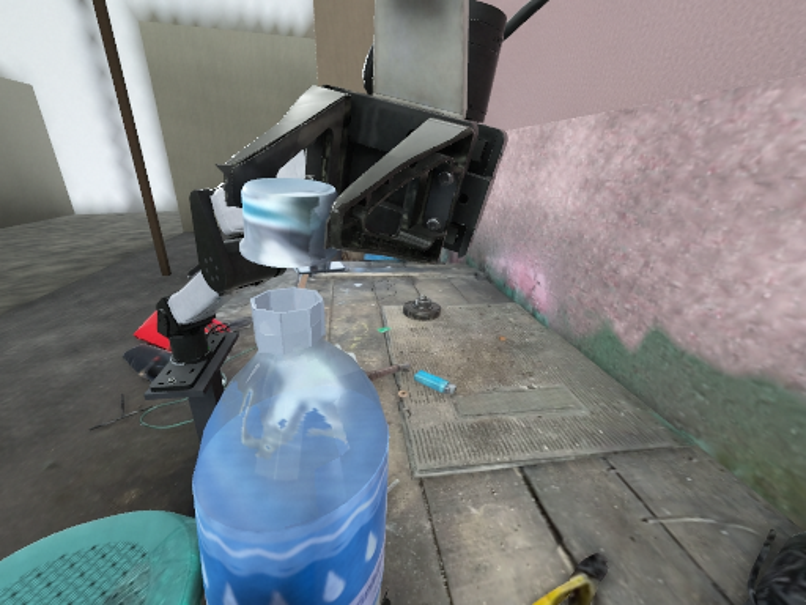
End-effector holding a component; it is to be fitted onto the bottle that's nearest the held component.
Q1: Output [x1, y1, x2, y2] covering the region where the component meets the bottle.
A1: [220, 160, 430, 370]
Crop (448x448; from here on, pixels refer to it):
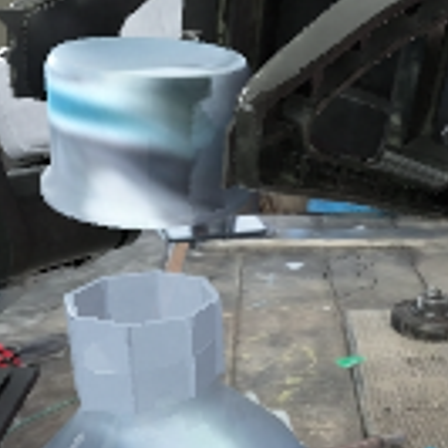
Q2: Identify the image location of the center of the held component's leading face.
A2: (151, 186)
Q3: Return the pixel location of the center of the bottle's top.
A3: (142, 294)
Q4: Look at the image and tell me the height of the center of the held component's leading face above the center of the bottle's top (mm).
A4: 22.7 mm
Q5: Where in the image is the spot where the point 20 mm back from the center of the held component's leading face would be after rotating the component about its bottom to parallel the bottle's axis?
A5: (139, 60)
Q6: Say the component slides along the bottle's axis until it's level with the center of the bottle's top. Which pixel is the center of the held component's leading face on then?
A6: (162, 311)
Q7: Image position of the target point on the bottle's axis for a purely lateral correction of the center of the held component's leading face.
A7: (130, 175)
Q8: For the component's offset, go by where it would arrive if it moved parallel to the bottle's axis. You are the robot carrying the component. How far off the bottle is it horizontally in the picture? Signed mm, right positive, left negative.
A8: +3.2 mm
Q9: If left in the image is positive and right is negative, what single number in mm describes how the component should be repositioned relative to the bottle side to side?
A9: +3.2 mm
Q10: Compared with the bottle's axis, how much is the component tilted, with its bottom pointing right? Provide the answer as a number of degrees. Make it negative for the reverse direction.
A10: -1
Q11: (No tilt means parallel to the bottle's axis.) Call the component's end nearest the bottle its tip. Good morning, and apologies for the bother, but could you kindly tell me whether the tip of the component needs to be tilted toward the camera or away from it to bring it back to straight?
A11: Toward
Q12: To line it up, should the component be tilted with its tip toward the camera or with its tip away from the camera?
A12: Tilt it 8° with its tip toward the camera.
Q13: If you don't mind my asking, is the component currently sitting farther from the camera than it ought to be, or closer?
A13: closer
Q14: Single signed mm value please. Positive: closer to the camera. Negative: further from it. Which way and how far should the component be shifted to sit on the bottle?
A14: -9.1
